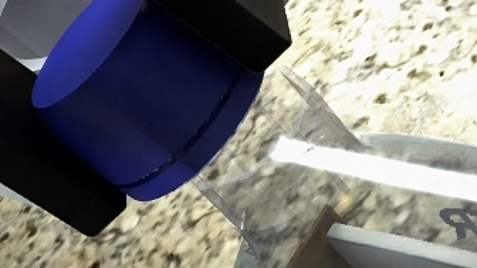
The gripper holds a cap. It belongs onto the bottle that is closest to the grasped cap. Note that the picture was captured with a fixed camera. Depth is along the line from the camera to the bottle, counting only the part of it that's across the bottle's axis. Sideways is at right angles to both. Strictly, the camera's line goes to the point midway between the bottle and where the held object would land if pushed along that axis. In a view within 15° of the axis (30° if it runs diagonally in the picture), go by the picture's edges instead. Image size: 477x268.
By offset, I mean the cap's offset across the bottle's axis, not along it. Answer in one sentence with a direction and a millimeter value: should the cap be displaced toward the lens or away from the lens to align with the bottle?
It should be displaced 1.6 mm away from the lens.
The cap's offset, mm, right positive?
-4.1 mm
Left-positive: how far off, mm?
4.1 mm
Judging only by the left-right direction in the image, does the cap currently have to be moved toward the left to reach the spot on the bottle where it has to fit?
No
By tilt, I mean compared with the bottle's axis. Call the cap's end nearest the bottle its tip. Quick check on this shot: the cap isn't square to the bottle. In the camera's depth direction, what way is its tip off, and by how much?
Toward the camera, 8°
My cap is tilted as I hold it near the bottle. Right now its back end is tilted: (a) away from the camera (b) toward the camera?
a
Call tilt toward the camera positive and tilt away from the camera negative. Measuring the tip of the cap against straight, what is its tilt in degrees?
+8°
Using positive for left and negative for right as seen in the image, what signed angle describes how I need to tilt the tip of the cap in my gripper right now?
9°
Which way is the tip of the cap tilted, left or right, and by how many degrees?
Right, 9 degrees
